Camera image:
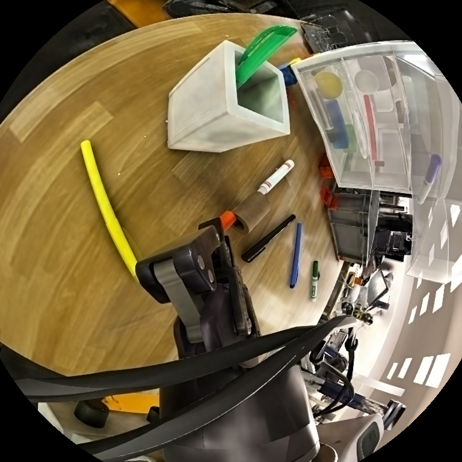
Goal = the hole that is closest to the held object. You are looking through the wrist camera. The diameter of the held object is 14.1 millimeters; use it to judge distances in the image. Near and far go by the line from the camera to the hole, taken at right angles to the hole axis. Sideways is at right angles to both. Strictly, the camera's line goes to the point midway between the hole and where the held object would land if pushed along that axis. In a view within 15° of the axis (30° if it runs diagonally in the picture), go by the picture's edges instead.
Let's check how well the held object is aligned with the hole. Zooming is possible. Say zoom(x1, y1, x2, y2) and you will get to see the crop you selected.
zoom(180, 150, 280, 250)
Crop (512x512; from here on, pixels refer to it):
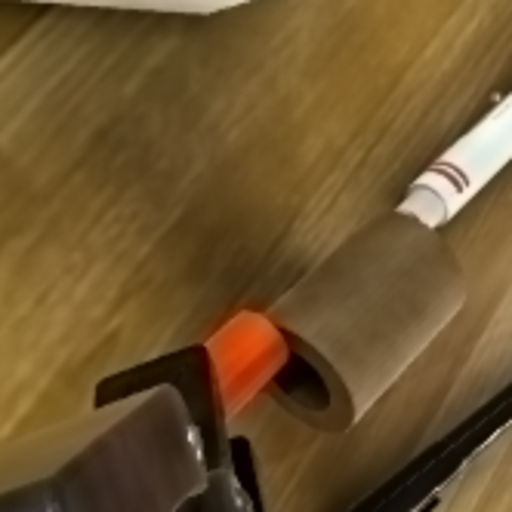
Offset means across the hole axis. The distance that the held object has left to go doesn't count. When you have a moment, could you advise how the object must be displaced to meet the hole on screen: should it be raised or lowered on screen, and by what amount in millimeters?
Lowered, 11.2 mm
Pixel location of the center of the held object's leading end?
(262, 337)
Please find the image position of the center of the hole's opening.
(297, 379)
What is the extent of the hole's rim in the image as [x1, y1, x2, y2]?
[265, 347, 330, 411]
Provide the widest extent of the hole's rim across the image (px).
82
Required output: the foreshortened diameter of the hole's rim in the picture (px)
38
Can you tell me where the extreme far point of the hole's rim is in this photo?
(283, 392)
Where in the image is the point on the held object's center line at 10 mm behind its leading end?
(230, 367)
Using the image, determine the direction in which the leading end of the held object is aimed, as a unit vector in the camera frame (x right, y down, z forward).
[0.64, -0.64, 0.42]
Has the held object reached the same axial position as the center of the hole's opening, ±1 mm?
Yes
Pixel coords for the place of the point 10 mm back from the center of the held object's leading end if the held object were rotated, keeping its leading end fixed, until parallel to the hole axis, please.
(231, 367)
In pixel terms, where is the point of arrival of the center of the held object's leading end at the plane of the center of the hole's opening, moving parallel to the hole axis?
(263, 337)
